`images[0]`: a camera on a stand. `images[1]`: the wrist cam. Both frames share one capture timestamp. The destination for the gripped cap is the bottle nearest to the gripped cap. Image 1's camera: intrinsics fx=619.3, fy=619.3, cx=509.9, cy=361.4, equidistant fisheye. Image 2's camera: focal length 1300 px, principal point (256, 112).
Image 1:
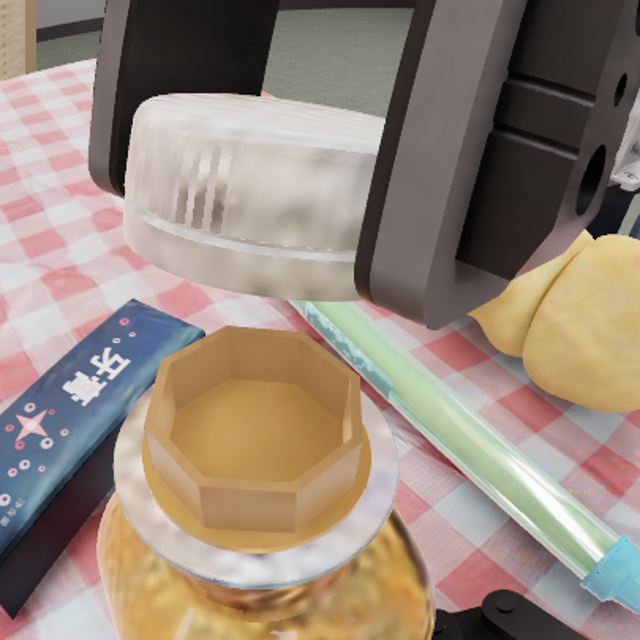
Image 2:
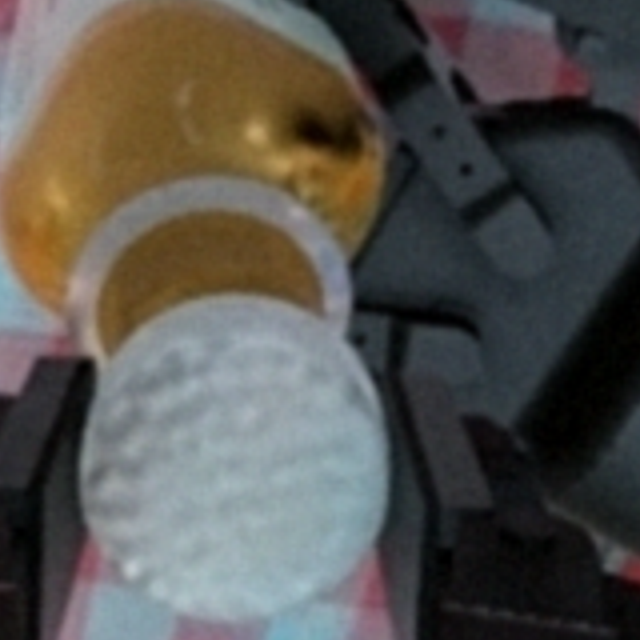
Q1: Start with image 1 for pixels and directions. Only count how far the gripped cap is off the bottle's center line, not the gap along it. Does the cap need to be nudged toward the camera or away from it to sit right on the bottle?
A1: Toward it
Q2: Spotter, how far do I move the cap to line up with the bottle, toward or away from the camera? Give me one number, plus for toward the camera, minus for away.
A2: +2.6 mm
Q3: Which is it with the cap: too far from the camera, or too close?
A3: Too far from the camera, 2.6 mm.
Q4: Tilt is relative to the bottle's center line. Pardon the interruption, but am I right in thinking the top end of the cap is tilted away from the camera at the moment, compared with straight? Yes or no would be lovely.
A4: Yes
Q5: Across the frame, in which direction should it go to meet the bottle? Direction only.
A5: left
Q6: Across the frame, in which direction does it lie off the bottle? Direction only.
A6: right
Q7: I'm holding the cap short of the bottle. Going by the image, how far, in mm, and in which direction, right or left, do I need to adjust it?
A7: 2.4 mm, left
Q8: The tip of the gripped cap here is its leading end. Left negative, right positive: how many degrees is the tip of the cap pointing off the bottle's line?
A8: -3.1°
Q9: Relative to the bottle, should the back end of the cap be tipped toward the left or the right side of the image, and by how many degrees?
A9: Toward the left side, 3.1 degrees
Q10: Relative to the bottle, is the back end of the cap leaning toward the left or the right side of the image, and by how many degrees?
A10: Toward the right side, 3.1 degrees
